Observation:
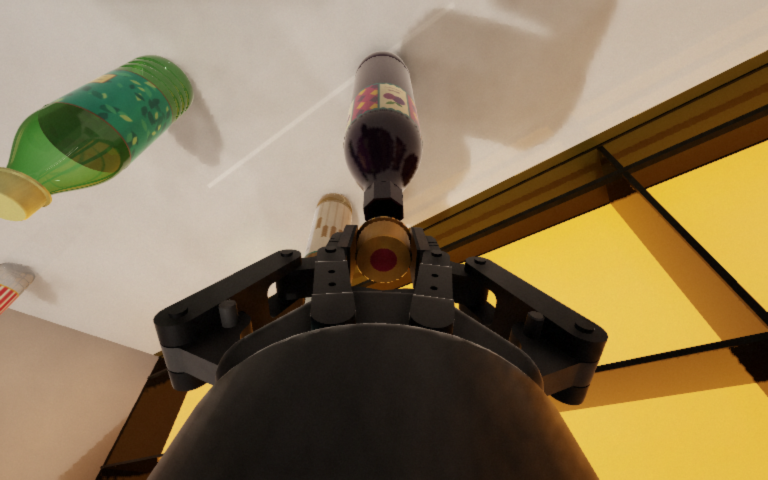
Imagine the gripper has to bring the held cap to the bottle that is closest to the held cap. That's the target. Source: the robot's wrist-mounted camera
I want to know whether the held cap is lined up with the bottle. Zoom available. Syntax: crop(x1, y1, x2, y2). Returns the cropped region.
crop(330, 160, 460, 290)
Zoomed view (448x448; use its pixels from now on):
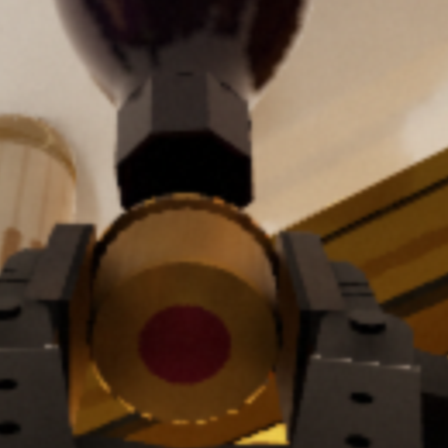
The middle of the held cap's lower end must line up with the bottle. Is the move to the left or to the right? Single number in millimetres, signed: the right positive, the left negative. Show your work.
Leading end at (184, 284), bottle at (185, 184)
Gap along the axis ≈ 20.9 mm
Pushed straight on, it lands at (184, 200)
Its miss has a component of 0.5 px to the left
Scale that way ≈ 5.53 px/mm
Offset = 0.5 / 5.53 = 0.1 mm
Final answer: 0.1
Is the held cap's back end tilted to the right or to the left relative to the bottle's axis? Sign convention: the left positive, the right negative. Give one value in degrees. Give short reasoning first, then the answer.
Leading end at (184, 284)
10 mm back along its center line: (184, 313)
If it were straight, that would be at (184, 329)
The difference has a component of 0.2 px to the right
At about 6.23 px/mm, that's 0.2 / 6.23 = 0.0 mm
Its back end leans asin(0.0 / 10) = 0° that way
Final answer: 0
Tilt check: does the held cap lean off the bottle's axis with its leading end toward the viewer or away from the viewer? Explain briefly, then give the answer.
If it were straight, the held cap would be seen about 47° from end-on
It's seen about 27° from end-on
Its back end leans 47 - 27 = 20° toward the viewer, so its leading end points away from the viewer
Final answer: away
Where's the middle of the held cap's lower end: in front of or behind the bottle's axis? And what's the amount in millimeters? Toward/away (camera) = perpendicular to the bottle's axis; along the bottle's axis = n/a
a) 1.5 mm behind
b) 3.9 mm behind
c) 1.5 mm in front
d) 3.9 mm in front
b
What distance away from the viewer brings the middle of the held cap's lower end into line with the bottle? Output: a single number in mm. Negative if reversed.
-3.9
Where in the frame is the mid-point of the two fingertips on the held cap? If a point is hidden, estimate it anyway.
(184, 294)
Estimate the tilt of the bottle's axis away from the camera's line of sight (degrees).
41
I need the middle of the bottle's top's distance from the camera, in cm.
18.6 cm
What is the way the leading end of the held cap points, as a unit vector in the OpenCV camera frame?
[0.00, -0.45, 0.89]
